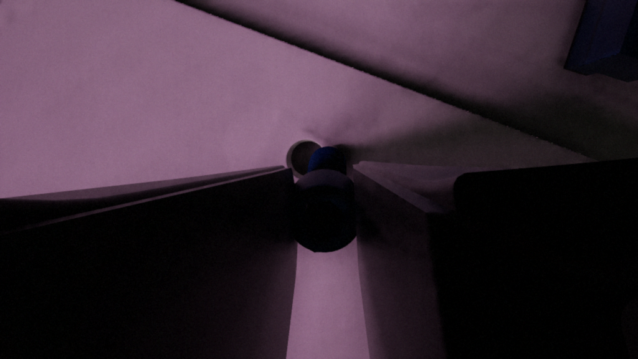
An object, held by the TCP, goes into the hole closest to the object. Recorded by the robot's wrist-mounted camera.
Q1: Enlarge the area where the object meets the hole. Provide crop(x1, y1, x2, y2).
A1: crop(250, 90, 410, 250)
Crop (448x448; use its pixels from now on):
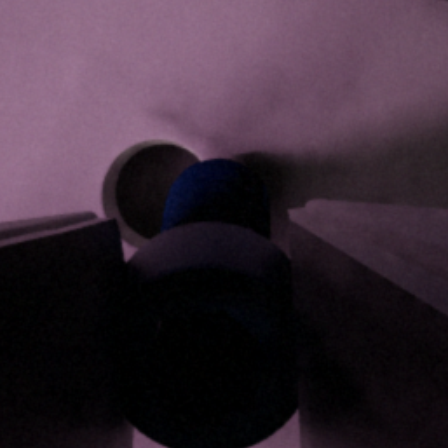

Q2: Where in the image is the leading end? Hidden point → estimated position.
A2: (218, 205)

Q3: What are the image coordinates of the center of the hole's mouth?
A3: (158, 195)

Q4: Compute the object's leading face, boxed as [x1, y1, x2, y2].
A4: [166, 155, 269, 253]

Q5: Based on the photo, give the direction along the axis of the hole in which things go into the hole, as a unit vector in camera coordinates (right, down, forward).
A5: [0.01, -0.06, 1.00]

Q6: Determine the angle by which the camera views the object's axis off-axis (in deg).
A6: 19.6

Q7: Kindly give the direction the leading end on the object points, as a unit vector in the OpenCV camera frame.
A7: [0.04, -0.36, 0.93]

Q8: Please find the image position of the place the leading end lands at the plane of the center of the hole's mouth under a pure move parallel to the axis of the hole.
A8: (217, 204)

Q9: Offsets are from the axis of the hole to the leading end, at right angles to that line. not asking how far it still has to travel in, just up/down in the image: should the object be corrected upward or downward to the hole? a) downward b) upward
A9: b

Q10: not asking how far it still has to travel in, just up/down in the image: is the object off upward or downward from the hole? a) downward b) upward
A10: a

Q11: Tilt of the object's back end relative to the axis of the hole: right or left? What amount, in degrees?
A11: 1.6° left

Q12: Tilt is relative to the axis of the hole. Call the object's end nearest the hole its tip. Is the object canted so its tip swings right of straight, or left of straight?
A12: Right

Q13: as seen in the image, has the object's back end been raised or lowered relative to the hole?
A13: it's been lowered.

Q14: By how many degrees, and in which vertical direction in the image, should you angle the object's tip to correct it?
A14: 18.0° down
